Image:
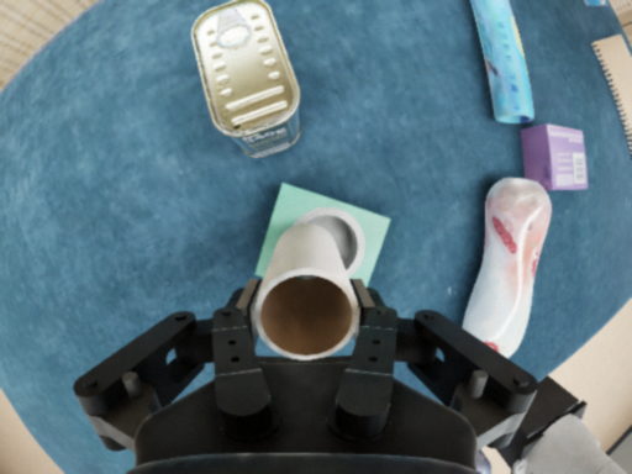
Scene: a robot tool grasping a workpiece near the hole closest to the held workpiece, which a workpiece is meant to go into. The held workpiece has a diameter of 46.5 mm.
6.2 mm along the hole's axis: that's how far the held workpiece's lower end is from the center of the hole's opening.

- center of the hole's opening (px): (326, 247)
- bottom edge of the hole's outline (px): (326, 278)
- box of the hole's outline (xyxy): [294, 215, 357, 277]
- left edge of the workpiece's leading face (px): (274, 254)
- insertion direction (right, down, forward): [-0.06, -0.14, 0.99]
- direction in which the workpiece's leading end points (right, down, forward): [-0.03, -0.23, 0.97]
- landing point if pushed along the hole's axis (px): (305, 252)
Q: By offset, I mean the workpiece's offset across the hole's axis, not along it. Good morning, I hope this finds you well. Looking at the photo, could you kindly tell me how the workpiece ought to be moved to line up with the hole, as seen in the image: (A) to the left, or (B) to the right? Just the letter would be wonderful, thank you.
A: B
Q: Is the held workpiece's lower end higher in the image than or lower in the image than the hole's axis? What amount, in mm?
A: 4.0 mm lower
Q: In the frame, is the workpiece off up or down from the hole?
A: down
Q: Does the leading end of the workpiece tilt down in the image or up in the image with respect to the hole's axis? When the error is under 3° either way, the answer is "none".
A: up
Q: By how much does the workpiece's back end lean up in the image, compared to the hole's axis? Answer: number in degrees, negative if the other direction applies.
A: -5
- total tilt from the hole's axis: 5°
